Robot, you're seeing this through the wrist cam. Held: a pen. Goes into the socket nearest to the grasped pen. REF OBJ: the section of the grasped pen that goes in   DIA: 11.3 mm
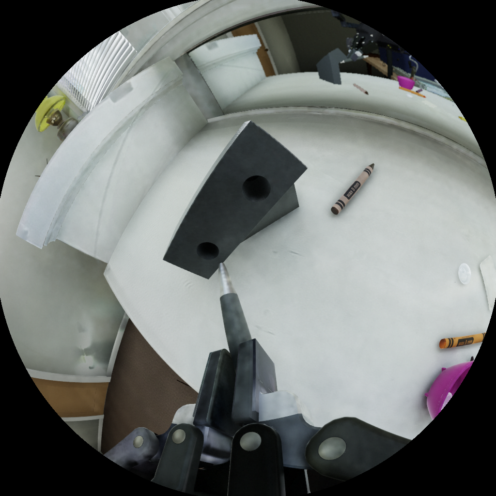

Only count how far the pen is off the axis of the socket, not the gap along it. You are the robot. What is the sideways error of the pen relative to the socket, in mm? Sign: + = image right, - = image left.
+9.6 mm
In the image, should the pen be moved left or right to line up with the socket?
Left
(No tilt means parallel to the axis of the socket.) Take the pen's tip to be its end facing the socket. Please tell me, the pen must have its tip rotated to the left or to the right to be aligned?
To the right.
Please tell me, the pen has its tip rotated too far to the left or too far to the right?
Too far to the left.
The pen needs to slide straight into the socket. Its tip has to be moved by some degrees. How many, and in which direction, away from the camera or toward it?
5 degrees, away from the camera.
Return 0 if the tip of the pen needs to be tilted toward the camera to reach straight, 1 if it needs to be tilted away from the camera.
1
